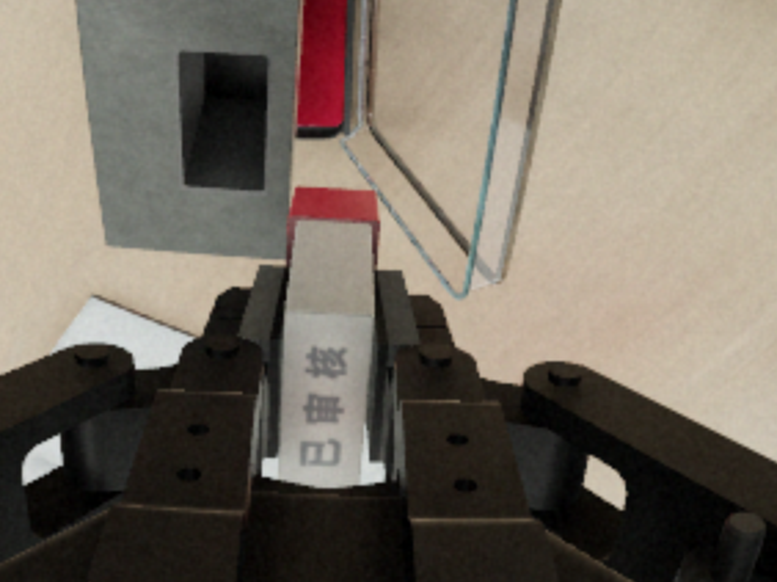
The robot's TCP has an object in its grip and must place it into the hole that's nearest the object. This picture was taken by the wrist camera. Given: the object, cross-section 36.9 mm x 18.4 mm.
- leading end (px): [331, 265]
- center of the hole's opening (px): [223, 125]
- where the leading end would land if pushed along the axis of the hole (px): [332, 212]
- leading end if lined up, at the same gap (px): [213, 175]

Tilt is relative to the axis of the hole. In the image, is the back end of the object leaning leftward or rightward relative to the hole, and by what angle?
Leftward, 3.0°

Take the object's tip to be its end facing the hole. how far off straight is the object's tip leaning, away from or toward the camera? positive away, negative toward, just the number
+24.7°

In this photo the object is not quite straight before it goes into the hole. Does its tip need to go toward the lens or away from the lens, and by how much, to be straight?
Toward the lens, 24.7°

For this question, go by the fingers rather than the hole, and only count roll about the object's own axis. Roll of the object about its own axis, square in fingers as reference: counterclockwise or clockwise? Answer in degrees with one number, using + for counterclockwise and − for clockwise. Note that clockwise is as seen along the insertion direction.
-0.9

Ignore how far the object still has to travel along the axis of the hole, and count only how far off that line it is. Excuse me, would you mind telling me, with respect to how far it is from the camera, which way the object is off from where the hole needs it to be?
Too far from the camera
